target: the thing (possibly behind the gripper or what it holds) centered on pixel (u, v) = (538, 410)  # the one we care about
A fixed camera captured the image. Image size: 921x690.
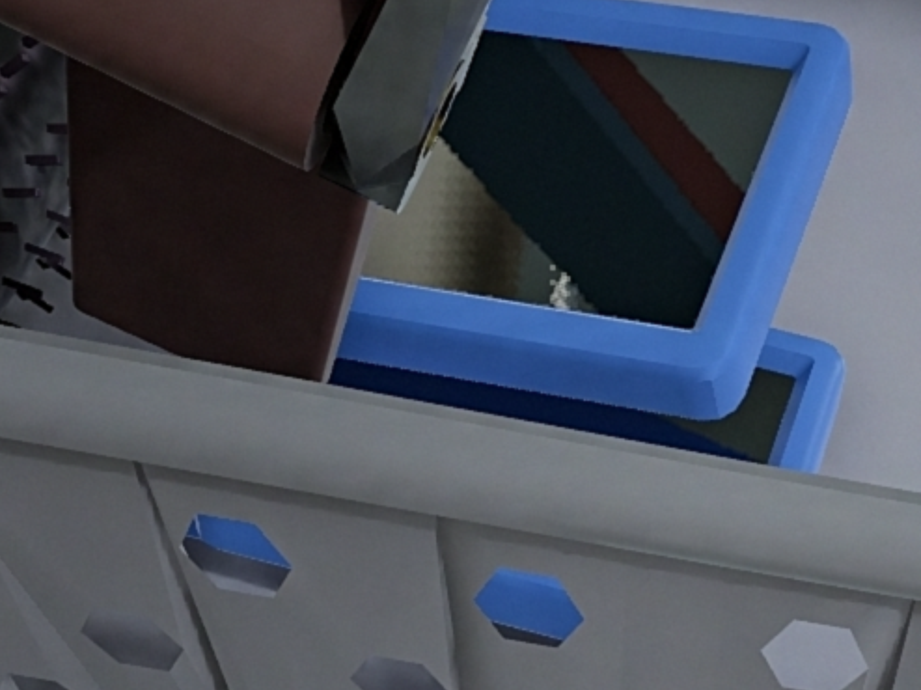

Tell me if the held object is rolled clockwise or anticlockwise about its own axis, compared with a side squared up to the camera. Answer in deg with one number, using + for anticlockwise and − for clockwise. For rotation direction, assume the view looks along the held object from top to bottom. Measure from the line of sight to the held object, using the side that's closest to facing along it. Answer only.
-32
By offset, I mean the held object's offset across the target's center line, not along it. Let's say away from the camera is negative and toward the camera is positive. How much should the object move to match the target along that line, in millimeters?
+10.6 mm
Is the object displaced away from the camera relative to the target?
Yes
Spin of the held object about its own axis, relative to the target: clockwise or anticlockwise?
clockwise
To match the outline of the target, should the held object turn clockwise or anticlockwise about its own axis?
anticlockwise
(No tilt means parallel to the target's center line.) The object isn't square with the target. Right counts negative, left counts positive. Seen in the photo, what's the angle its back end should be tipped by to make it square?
-13°
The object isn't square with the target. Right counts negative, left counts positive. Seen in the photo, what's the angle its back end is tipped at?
13°
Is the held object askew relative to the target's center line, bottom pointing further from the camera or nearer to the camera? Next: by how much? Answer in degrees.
9 degrees further
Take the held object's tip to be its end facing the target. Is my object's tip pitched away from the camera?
Yes.
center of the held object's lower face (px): (525, 205)
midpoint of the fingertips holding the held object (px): (316, 132)
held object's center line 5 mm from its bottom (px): (512, 165)
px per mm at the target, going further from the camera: 7.3
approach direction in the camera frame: [-0.14, 0.63, 0.76]
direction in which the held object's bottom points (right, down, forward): [0.08, 0.50, 0.86]
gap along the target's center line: 15.3 mm
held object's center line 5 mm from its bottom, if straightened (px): (526, 159)
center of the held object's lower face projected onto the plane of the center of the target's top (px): (522, 334)
